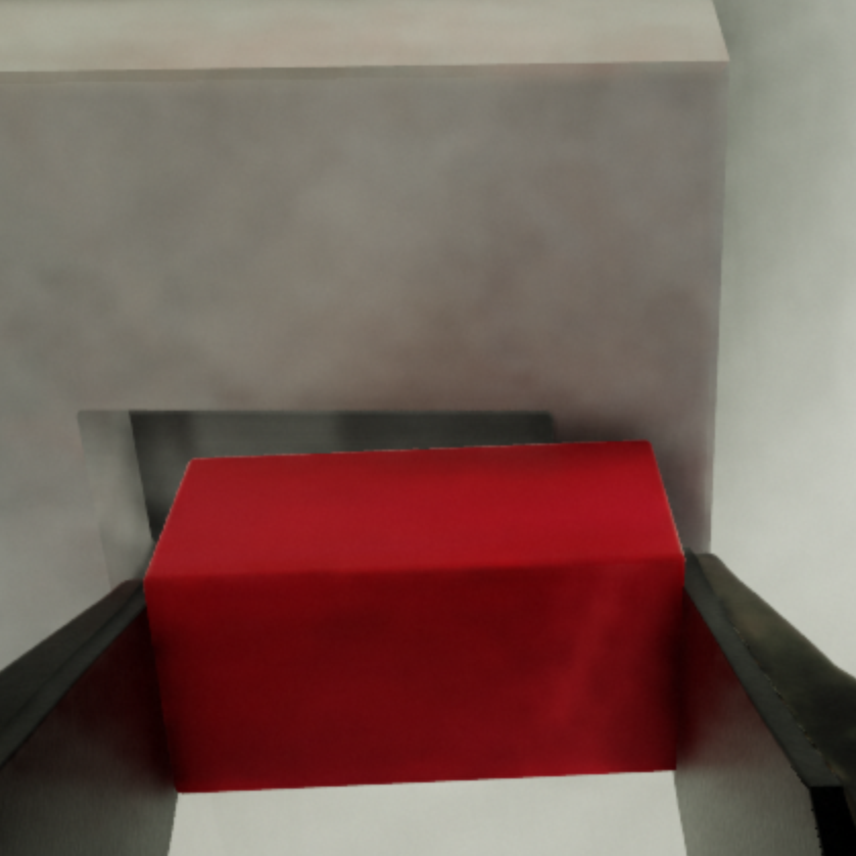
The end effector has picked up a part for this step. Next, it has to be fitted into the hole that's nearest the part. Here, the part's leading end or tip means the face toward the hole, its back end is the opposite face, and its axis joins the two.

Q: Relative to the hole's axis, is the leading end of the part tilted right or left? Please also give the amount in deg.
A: Left, 4°
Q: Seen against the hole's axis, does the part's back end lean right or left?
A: Right
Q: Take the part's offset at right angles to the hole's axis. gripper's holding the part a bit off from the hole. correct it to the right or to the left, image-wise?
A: to the left
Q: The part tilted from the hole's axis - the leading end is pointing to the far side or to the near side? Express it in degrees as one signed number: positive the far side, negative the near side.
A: 5
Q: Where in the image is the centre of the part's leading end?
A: (426, 546)
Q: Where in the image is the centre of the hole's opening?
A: (323, 517)
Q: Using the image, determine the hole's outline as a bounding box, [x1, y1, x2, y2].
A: [75, 409, 557, 619]
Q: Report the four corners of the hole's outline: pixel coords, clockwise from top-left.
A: (75, 409), (552, 410), (557, 619), (115, 613)
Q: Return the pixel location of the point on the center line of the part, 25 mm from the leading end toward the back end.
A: (422, 678)
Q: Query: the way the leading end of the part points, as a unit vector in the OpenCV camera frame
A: [-0.04, -0.40, 0.92]
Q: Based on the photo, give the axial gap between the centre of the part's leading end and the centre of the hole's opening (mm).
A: 4.0 mm
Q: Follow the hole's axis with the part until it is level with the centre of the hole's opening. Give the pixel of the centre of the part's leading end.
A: (430, 526)
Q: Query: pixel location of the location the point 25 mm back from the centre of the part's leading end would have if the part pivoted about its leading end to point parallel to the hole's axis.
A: (396, 693)
